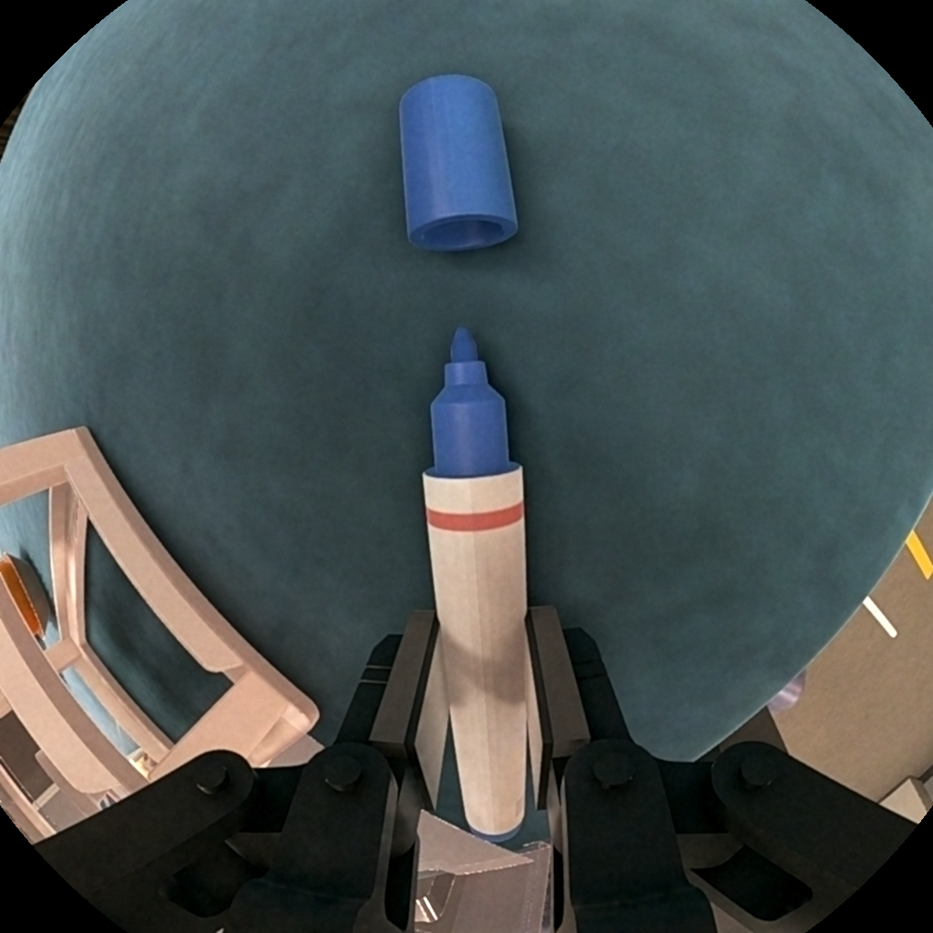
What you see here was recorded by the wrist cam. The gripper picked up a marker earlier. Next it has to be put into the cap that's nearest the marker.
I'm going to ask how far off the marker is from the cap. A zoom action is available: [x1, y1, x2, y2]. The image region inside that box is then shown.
[260, 160, 610, 510]
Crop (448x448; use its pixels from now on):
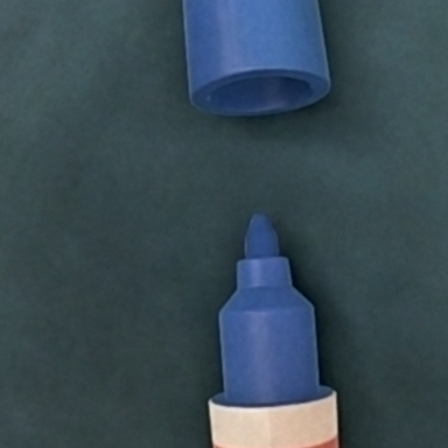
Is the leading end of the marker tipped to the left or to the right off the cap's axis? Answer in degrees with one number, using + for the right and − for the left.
+1
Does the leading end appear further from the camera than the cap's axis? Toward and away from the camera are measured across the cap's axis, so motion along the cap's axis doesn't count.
Yes
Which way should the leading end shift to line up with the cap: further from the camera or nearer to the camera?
Nearer
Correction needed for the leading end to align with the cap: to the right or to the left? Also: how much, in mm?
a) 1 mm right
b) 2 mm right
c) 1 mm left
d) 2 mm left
b
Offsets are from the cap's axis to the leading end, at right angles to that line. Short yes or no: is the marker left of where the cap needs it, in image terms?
Yes
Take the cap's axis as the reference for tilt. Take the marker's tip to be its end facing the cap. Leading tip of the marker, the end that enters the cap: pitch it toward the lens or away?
Toward the lens
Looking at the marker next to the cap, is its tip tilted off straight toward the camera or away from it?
Its tip is tilted off away from the camera.
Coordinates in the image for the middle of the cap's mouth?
(260, 95)
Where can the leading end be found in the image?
(259, 214)
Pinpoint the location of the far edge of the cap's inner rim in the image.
(261, 110)
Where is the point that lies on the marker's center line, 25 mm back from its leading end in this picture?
(271, 390)
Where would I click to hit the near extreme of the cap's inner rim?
(259, 77)
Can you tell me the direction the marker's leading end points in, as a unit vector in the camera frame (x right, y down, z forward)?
[-0.07, -0.98, -0.16]
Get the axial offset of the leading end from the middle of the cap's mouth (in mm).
16 mm
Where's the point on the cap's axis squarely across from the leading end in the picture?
(272, 209)
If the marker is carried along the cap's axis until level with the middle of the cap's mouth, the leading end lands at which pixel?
(248, 105)
